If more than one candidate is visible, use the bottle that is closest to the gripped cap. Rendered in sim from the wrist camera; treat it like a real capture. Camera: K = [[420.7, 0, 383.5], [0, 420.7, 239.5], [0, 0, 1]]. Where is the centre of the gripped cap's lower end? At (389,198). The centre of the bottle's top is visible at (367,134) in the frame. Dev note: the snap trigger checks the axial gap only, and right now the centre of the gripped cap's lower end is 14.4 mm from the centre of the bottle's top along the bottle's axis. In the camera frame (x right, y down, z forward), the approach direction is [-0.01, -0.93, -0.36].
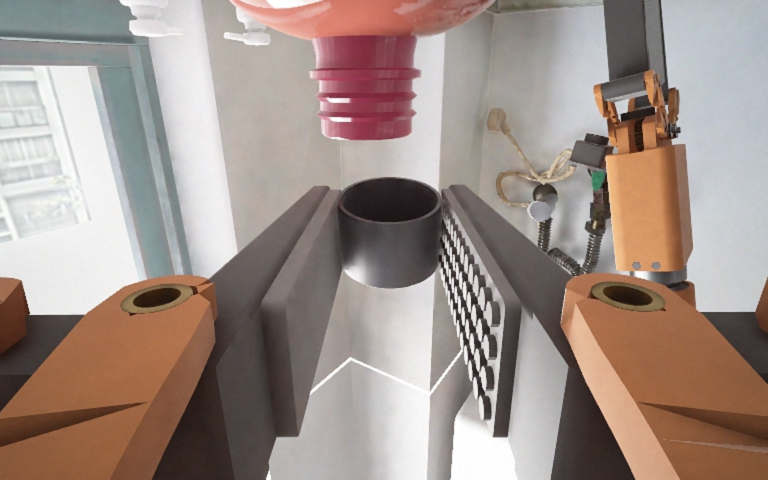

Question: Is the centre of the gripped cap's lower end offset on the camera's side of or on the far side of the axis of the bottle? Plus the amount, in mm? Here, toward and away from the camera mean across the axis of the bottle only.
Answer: Camera's side, 6.9 mm
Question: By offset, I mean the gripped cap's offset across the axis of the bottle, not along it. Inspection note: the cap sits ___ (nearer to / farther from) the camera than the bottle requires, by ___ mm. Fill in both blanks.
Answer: Nearer to, 6.9 mm
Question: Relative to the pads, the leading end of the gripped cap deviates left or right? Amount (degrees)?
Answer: Right, 0.5 deg
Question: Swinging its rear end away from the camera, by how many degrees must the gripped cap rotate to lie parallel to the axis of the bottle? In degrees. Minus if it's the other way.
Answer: -10.9
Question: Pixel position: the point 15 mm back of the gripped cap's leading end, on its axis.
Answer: (389,249)
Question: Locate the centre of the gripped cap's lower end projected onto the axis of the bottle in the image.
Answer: (368,191)
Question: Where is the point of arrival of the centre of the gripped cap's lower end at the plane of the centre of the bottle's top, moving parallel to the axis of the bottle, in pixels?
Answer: (389,137)
